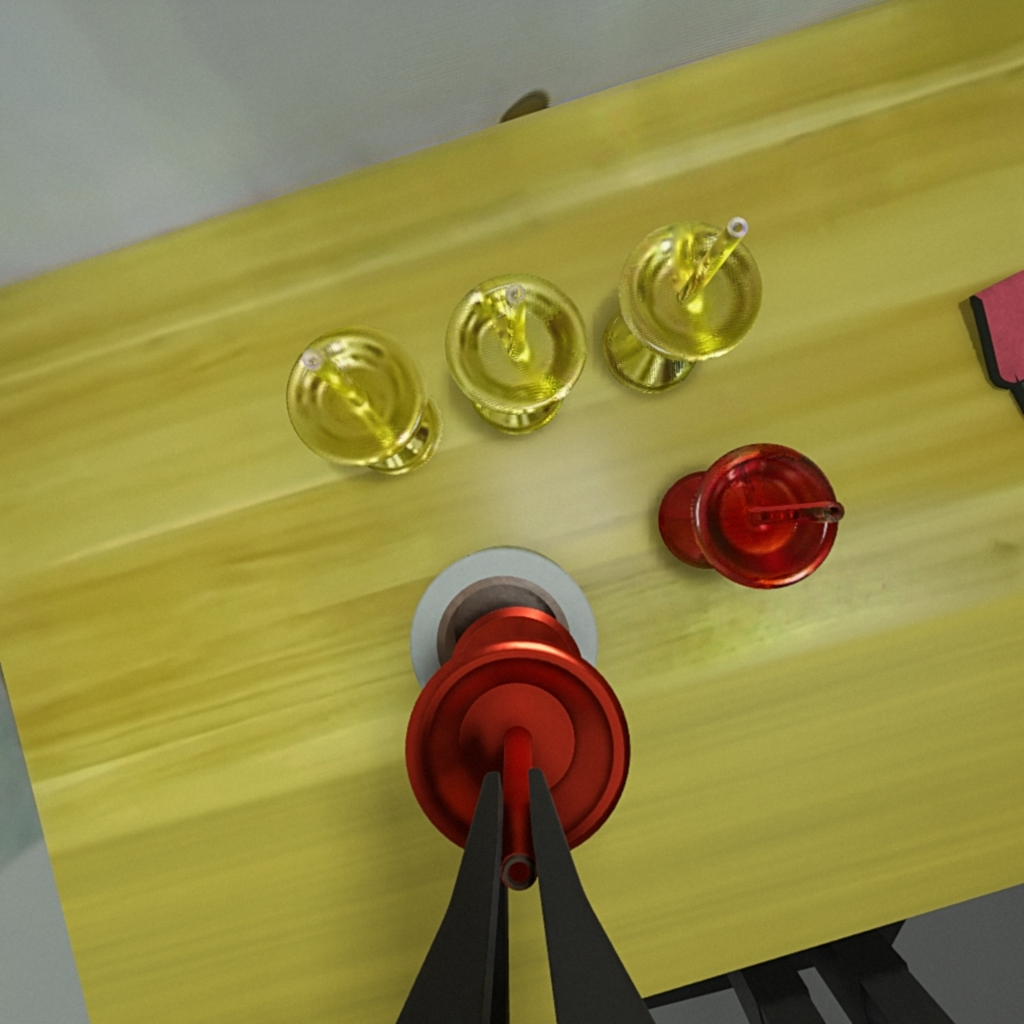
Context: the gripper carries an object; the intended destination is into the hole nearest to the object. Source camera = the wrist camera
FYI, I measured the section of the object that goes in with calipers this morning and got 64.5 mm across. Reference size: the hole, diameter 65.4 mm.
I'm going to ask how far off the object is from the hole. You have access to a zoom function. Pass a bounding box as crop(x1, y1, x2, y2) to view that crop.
crop(310, 520, 710, 920)
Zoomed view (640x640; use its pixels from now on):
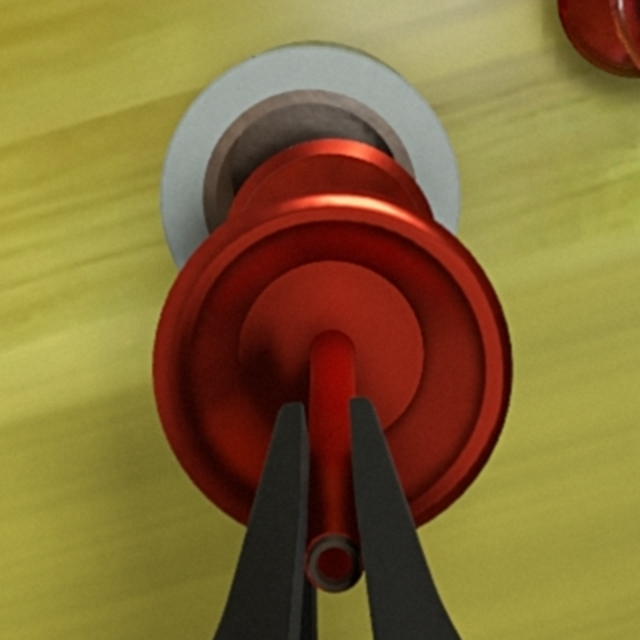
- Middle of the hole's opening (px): (309, 197)
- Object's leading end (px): (330, 245)
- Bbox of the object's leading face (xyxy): [225, 139, 436, 351]
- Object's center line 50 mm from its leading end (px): (331, 315)
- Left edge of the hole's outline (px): (215, 196)
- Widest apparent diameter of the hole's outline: 190 px
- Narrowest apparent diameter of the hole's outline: 186 px
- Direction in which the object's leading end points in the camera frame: [0.01, 0.01, 1.00]
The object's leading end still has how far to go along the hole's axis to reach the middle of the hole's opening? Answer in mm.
Can't tell exactly from nearly end-on: probably 15 to 43 mm. A side view would settle it.
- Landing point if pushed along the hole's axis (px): (331, 214)
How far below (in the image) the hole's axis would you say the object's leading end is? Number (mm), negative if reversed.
6.0
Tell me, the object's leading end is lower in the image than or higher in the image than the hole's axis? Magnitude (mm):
Lower, 6.0 mm
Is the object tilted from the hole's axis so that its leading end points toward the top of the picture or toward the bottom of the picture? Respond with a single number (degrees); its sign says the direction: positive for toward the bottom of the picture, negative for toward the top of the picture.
-1
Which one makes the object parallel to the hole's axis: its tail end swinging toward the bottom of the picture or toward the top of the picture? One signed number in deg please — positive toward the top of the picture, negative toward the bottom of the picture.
1
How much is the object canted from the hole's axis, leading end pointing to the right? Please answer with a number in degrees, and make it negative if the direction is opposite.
-1
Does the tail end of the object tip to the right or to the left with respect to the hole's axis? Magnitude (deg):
Right, 1°
